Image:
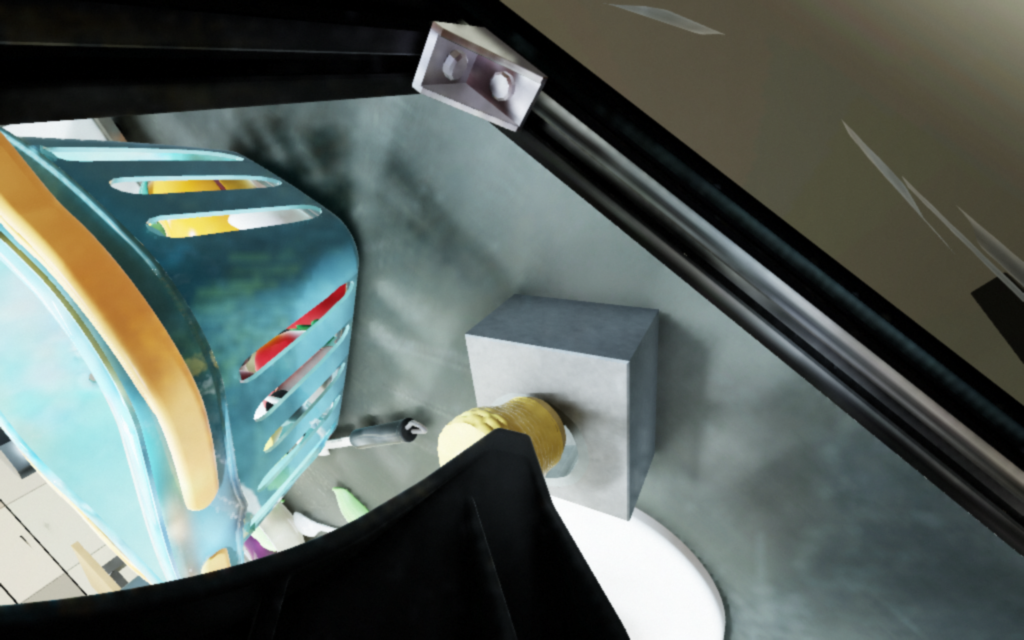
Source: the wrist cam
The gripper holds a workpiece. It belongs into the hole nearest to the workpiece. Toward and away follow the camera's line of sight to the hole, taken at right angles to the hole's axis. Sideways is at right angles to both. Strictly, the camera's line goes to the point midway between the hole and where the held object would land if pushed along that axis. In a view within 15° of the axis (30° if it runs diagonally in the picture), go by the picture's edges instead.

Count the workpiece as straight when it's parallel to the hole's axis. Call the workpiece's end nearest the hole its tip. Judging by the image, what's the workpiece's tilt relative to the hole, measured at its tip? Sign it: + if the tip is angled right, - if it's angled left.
13°

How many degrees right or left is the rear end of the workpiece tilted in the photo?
13° left.

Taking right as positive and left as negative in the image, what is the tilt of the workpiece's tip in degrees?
13°

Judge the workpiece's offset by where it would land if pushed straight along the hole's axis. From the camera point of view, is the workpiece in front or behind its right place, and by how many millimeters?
In front, 13.0 mm

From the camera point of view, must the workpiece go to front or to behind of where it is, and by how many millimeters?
To behind, 13.0 mm

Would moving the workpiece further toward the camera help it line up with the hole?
No
